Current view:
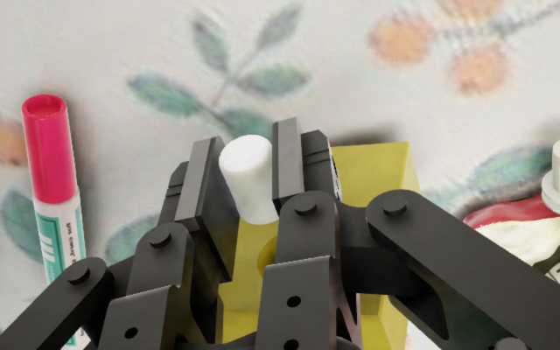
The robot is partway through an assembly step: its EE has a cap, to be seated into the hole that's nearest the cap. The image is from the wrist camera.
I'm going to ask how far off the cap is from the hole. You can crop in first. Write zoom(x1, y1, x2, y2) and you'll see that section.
zoom(180, 130, 380, 330)
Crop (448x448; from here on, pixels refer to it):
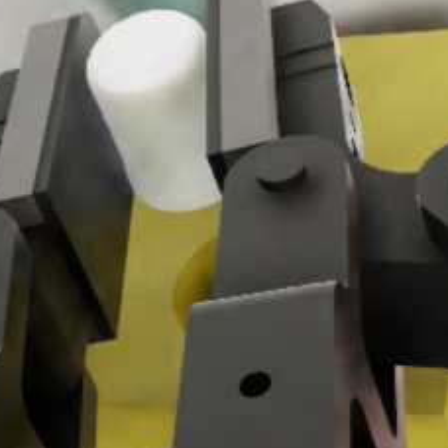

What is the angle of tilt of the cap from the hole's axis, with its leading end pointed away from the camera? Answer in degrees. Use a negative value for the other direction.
3.5

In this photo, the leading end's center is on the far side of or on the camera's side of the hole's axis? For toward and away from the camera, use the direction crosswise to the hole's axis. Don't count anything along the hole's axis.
far side

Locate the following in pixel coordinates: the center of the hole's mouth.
(249, 282)

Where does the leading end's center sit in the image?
(193, 160)

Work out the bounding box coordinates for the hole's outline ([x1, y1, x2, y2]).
[172, 221, 327, 349]

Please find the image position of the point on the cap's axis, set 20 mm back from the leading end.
(141, 46)

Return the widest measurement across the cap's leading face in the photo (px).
133 px

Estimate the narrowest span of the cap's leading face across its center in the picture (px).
92 px

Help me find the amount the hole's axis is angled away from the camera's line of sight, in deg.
43.7 degrees

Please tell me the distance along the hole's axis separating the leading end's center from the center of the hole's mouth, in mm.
20.2 mm

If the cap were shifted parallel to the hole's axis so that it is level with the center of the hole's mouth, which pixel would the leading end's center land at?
(242, 264)
